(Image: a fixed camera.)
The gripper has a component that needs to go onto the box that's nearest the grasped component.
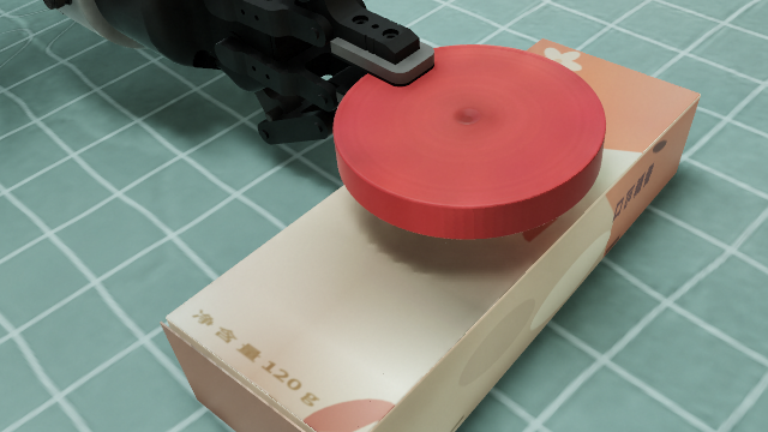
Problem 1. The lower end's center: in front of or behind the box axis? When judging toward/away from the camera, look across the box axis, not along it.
Behind
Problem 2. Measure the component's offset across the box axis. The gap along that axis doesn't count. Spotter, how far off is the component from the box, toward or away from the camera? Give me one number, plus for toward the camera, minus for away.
-5.2 mm
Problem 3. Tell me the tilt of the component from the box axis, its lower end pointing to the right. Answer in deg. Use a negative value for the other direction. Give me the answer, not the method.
-1
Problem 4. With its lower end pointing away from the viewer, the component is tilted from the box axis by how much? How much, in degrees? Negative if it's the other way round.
0
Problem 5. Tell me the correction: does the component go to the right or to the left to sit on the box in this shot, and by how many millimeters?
To the left, 1.5 millimeters
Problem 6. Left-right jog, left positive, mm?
1.5 mm
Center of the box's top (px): x=465, y=196
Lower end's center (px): x=467, y=148
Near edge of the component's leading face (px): x=471, y=240
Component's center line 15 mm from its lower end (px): x=467, y=115
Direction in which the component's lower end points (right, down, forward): [0.07, 0.73, 0.68]
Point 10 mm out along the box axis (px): x=464, y=176
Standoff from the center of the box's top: 18.9 mm
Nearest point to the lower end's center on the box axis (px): x=463, y=157
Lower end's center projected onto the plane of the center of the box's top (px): x=469, y=187
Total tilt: 1 degree
